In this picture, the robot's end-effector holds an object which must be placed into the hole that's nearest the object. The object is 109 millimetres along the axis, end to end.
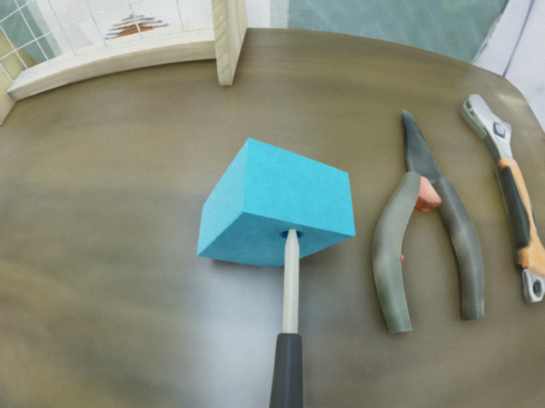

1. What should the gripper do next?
Move the object 7 mm away from the viewer. Then slide it straight in.
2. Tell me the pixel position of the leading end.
(292, 230)
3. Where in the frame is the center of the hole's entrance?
(291, 234)
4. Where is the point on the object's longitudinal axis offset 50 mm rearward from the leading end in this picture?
(287, 380)
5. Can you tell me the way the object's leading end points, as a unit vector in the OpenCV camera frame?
[0.04, -0.91, 0.41]
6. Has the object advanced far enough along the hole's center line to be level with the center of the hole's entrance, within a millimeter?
Yes
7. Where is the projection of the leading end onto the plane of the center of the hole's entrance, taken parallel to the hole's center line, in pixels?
(292, 228)
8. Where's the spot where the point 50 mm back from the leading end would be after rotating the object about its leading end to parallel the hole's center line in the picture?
(291, 381)
